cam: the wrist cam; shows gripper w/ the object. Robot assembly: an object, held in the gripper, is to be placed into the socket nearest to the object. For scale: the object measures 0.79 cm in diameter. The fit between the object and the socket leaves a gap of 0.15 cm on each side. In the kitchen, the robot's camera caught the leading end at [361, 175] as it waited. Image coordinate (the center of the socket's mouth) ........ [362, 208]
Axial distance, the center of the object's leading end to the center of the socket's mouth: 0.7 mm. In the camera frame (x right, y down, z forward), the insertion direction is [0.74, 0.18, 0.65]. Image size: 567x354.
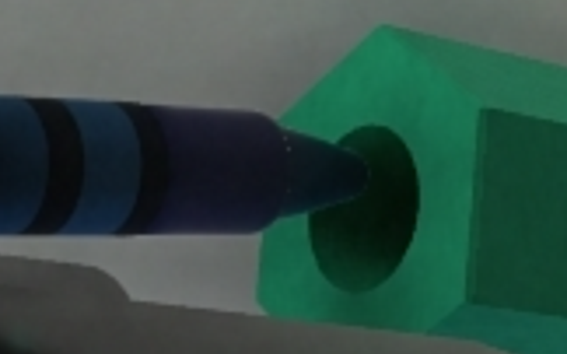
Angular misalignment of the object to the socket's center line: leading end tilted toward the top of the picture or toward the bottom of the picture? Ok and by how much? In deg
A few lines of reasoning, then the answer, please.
Leading end at [361, 175]
20 mm back along its center line: [106, 168]
If it were straight, that would be at [103, 128]
The difference has a component of 38.8 px toward the bottom of the picture
At about 17.09 px/mm, that's 38.8 / 17.09 = 2.3 mm
Its back end leans asin(2.3 / 20) = 7° that way, so its leading end points toward the top of the picture
Answer: 7 degrees up

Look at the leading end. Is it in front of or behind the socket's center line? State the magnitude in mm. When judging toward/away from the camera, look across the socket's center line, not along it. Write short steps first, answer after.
Leading end at [361, 175], socket at [362, 208]
Gap along the axis ≈ 0.7 mm
Pushed straight in, it lands at [369, 176]
Its miss has a component of 1.1 px toward the viewer
Scale that way ≈ 9.92 px/mm
Offset = 1.1 / 9.92 = 0.1 mm
Answer: 0.1 mm in front

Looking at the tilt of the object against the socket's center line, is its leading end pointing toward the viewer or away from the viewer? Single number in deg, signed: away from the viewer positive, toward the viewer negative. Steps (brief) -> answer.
If it were straight, the object would be seen about 51° from end-on
It's seen about 48° from end-on
Its back end leans 51 - 48 = 3° toward the viewer, so its leading end points away from the viewer
Answer: 3
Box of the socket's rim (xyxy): [308, 124, 419, 293]
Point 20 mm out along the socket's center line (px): [105, 164]
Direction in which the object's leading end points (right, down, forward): [0.73, 0.06, 0.69]
